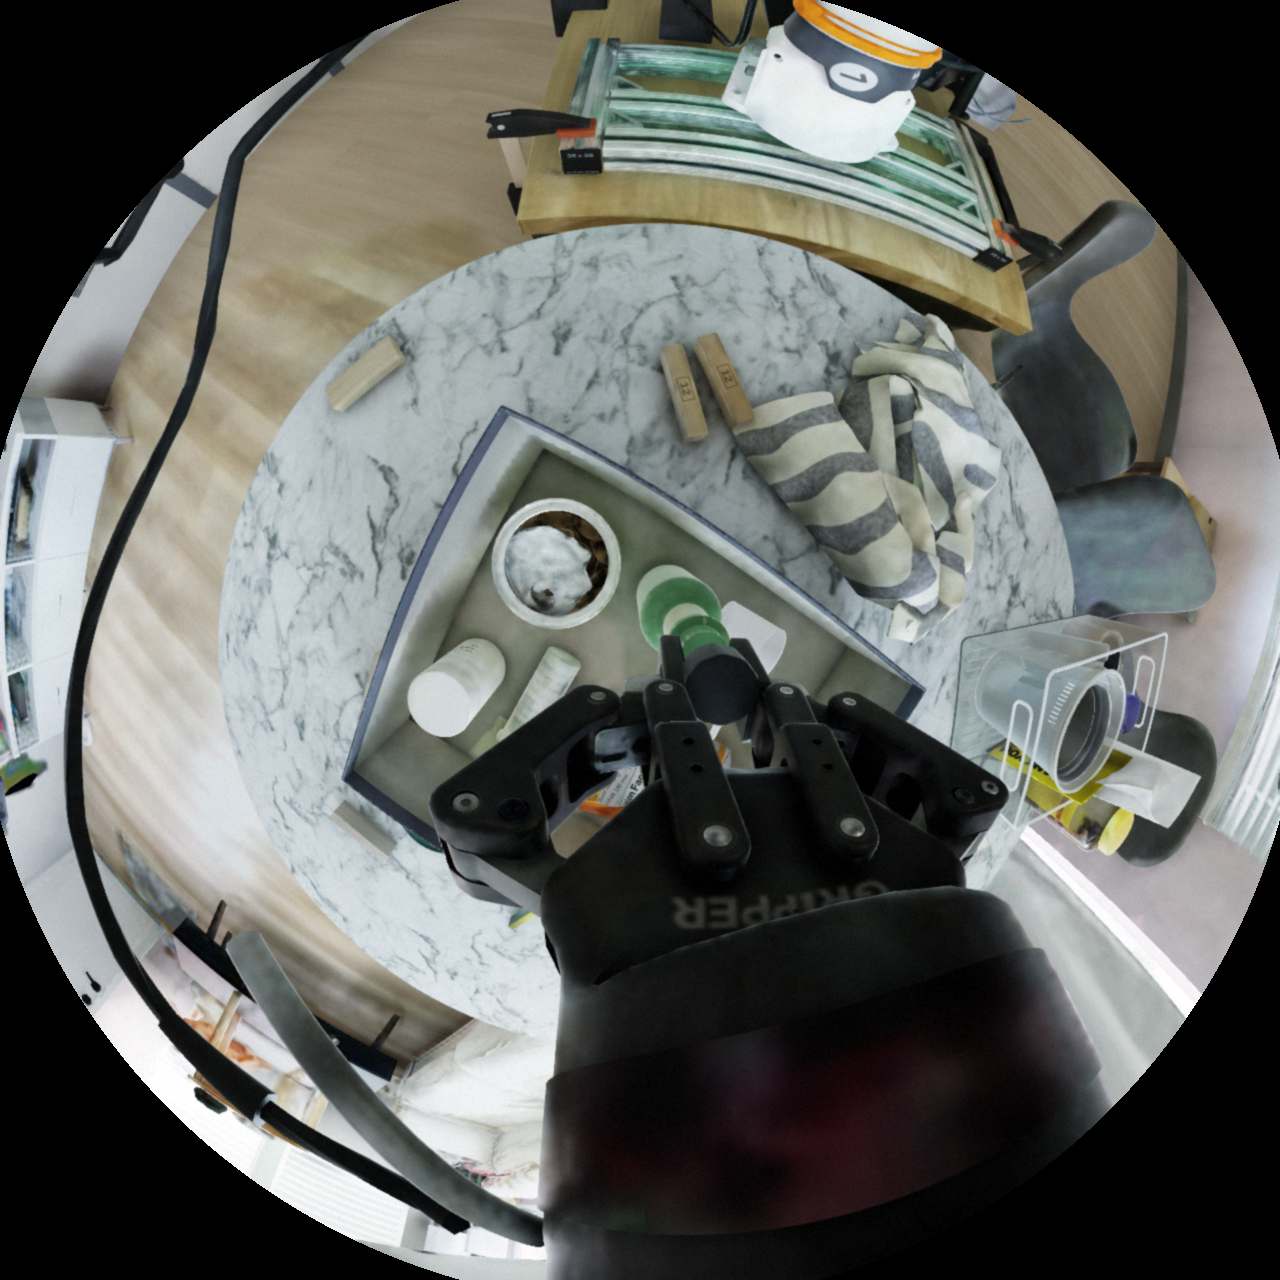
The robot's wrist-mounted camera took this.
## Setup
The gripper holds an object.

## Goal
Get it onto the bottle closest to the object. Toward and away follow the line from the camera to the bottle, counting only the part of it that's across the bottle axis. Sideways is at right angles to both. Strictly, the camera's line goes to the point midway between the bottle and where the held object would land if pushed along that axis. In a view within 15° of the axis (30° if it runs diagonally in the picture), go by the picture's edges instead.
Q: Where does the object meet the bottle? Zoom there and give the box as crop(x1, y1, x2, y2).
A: crop(620, 560, 780, 720)
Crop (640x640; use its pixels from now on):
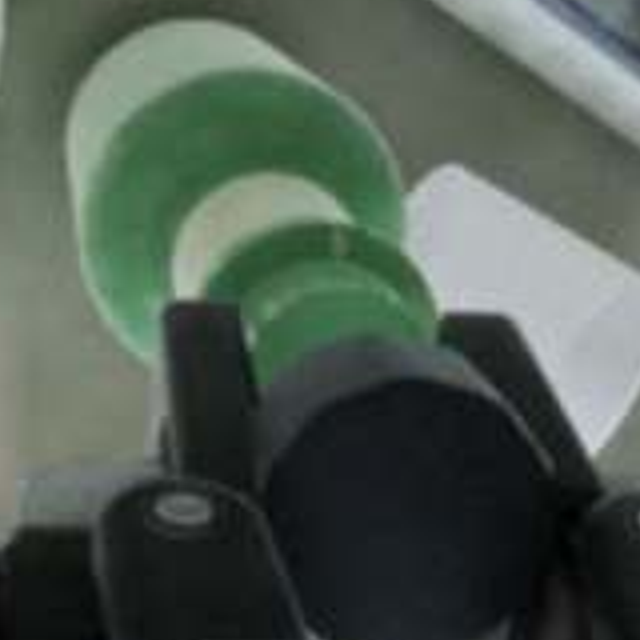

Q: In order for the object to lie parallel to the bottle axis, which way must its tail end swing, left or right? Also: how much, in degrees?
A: 1° right

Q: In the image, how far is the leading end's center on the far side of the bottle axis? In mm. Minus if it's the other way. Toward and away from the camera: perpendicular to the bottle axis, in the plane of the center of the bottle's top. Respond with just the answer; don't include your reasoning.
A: -5.2

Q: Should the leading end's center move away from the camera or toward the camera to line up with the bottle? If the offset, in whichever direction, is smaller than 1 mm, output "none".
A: Away
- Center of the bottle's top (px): [340, 387]
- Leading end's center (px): [374, 465]
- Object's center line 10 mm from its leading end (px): [396, 507]
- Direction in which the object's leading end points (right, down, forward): [-0.01, -0.24, 0.97]
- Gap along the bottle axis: 37.2 mm
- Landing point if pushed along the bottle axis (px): [307, 349]
